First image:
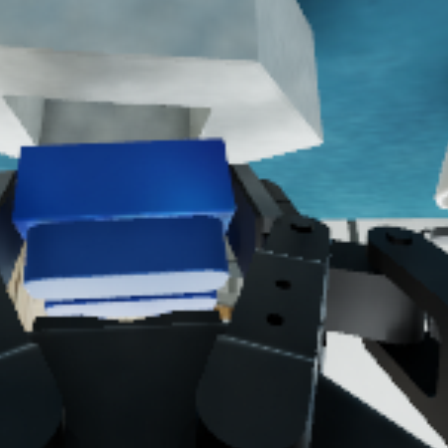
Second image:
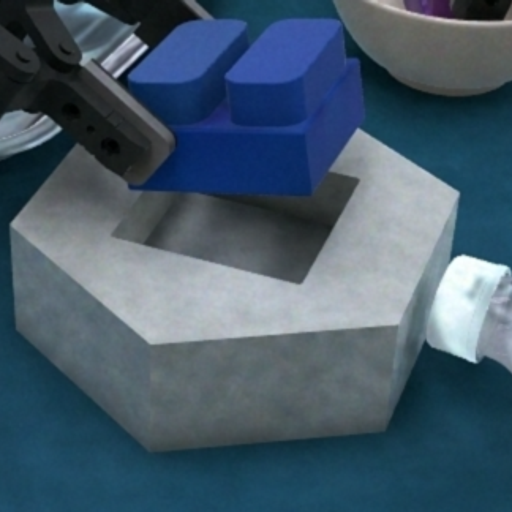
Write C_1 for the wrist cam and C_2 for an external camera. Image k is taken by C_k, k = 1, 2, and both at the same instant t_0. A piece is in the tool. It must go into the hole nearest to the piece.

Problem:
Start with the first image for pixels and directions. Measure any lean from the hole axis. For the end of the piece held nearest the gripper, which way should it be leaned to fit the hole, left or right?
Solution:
left
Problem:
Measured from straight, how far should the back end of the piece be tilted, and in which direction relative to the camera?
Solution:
12°, away from the camera
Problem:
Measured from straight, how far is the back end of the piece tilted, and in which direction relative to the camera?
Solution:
12°, toward the camera
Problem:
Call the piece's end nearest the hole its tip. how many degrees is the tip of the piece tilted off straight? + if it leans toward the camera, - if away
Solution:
-12°
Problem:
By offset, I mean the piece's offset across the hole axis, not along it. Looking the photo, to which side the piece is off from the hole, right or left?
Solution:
Right
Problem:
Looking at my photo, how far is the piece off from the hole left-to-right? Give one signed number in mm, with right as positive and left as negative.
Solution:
+6.4 mm
